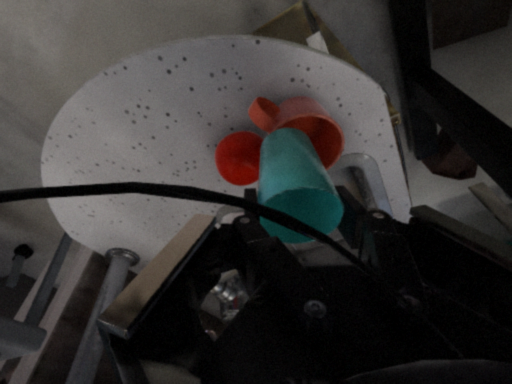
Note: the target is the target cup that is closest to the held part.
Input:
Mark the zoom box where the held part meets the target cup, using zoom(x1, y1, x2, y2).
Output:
zoom(190, 60, 390, 260)
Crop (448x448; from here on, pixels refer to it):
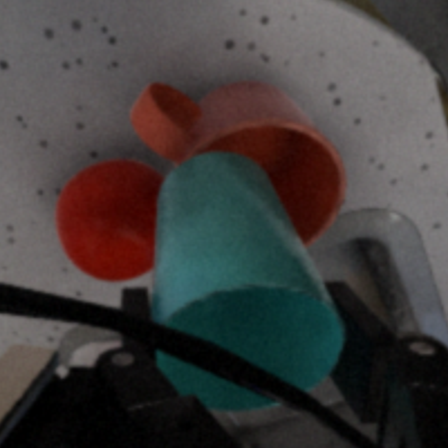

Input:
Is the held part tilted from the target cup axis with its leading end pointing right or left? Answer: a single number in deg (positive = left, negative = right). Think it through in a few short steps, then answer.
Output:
Leading end at (214, 199)
50 mm back along its center line: (236, 311)
If it were straight, that would be at (232, 311)
The difference has a component of 4.3 px right
At about 3.8 px/mm, that's 4.3 / 3.8 = 1.1 mm
Its rear end leans asin(1.1 / 50) = 1° that way, so its leading end points left
Answer: +1

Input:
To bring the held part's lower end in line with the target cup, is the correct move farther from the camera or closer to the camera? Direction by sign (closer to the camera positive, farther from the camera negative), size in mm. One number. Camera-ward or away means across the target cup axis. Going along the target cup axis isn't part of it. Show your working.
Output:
Leading end at (214, 199), target cup at (256, 200)
Gap along the axis ≈ 3.0 mm
Pushed straight in, it lands at (213, 194)
Its miss has a component of 15.8 px closer to the camera
Scale that way ≈ 2.46 px/mm
Offset = 15.8 / 2.46 = 6.4 mm
Answer: -6.4

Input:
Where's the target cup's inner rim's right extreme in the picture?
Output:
(340, 182)

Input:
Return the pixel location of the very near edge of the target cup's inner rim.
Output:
(244, 129)

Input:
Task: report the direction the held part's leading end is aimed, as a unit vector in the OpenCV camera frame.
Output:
[-0.04, -0.70, 0.71]

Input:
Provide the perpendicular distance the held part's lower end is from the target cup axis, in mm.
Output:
14.8 mm
